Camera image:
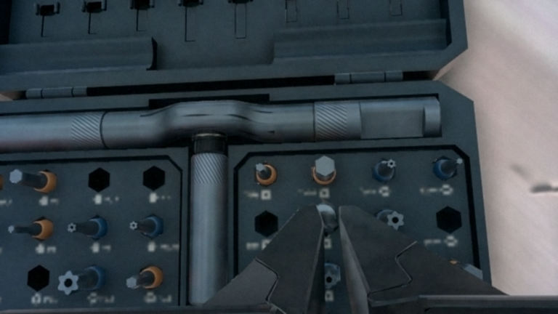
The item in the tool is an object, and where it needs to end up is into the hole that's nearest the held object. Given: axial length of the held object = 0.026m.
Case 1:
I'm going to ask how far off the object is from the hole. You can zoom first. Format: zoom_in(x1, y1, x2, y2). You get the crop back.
zoom_in(260, 160, 360, 260)
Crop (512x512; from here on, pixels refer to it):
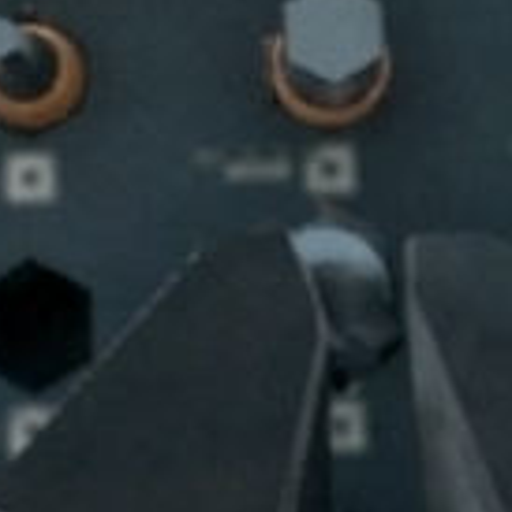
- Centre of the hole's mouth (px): (339, 319)
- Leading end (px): (311, 260)
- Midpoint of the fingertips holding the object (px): (337, 366)
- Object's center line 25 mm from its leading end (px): (353, 353)
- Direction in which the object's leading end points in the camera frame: [0.02, -0.04, 1.00]
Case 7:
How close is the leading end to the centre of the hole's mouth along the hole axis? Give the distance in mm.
Hard to tell when looking along the axis: probably 9 to 24 mm. A look from the side would help.
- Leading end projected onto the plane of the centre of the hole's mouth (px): (310, 272)
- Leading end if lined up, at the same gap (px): (343, 312)
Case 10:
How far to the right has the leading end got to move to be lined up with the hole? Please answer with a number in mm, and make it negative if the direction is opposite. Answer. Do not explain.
1.6
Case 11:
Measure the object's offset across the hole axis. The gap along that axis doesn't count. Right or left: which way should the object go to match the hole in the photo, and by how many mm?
Right, 1.6 mm
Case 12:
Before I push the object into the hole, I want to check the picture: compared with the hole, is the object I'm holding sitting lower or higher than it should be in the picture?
higher
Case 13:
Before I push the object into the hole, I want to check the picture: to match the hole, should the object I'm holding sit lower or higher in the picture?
lower
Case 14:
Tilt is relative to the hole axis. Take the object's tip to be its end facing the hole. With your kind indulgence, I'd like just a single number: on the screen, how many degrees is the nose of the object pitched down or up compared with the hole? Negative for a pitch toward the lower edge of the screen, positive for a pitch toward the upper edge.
+12°
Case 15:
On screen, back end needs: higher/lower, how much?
Higher, 12°
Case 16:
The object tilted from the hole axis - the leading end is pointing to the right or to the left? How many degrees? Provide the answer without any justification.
Left, 3°
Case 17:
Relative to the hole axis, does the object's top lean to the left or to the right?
Right
